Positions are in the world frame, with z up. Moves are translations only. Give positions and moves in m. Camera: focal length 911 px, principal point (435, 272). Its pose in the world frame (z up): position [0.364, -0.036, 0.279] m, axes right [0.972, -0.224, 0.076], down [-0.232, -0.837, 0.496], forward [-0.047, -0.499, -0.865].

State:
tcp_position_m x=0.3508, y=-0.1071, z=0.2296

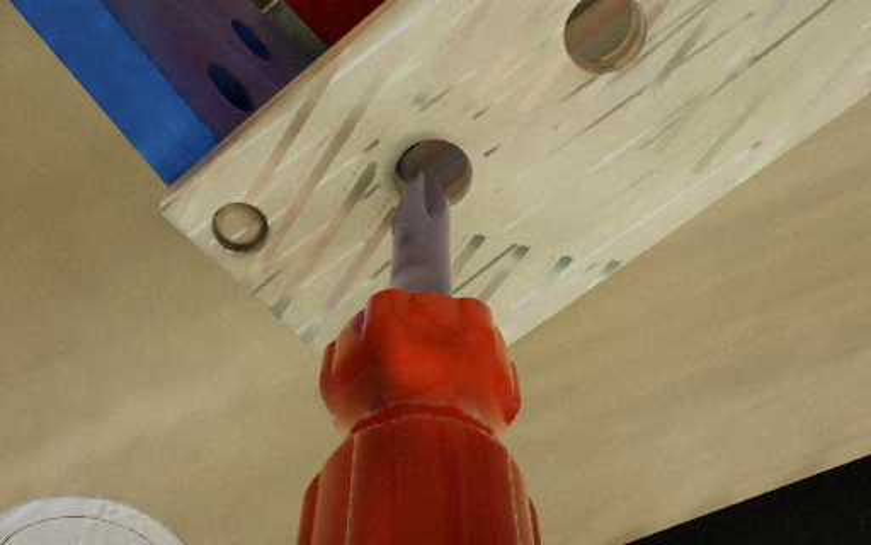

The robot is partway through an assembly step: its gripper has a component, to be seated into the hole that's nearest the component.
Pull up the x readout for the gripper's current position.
0.3508
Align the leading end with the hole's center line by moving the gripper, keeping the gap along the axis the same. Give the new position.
x=0.3531, y=-0.1088, z=0.2296
